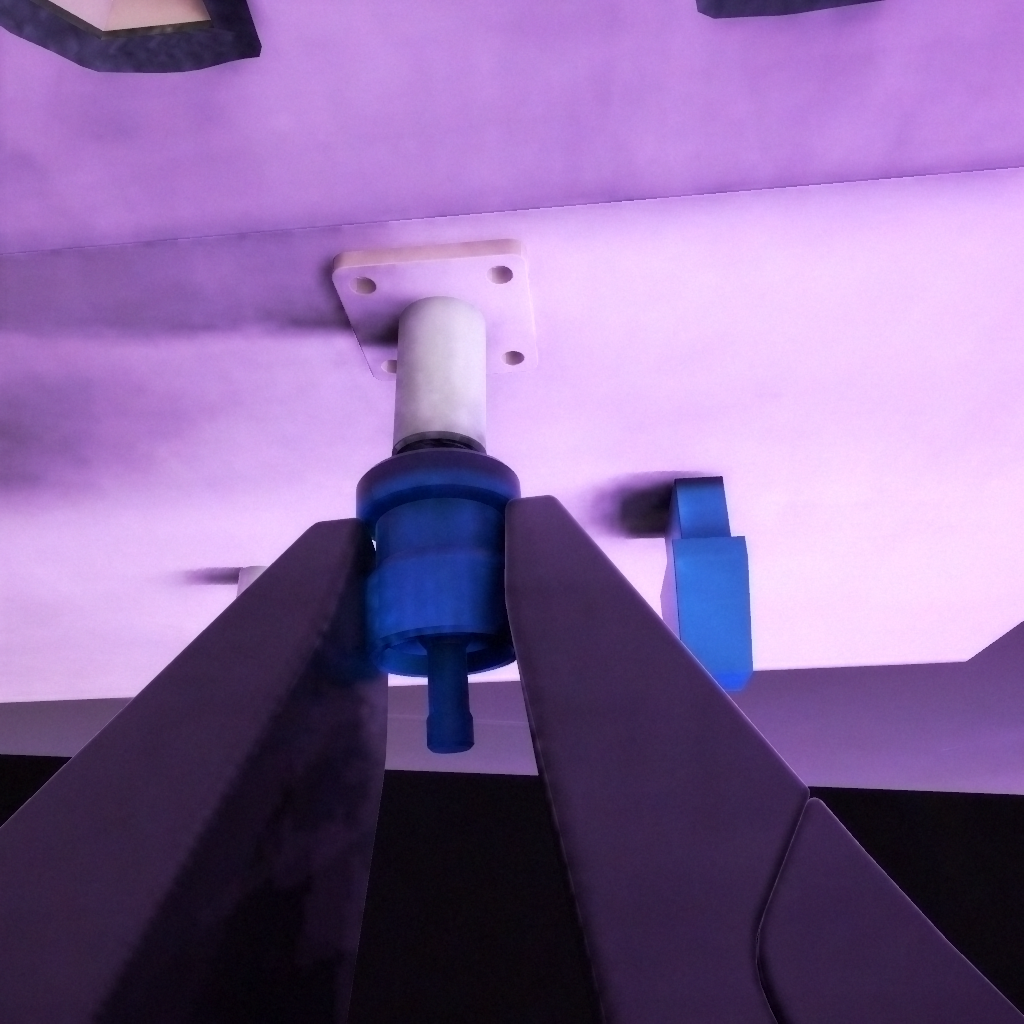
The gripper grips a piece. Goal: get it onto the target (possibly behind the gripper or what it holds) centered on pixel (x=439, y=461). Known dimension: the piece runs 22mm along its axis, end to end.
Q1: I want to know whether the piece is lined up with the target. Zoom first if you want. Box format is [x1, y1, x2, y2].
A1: [210, 320, 710, 820]
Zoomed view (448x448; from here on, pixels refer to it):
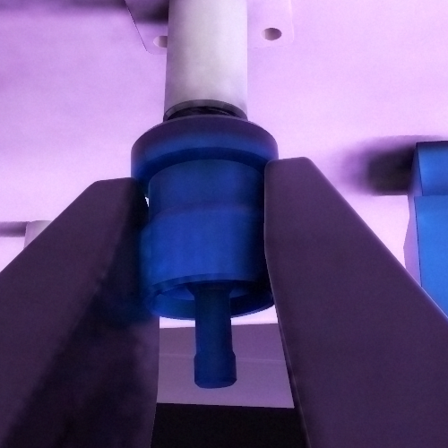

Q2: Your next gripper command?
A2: Swing the piece's rear end 3° to the left, pivoting on its leading end. Move the piece 1.8 mm away from the viewer. Then guide it straight on.
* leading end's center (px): (204, 149)
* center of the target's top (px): (205, 126)
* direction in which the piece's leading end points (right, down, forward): [-0.08, -0.90, 0.44]
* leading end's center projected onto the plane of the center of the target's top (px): (205, 117)
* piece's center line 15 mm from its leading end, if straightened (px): (201, 304)
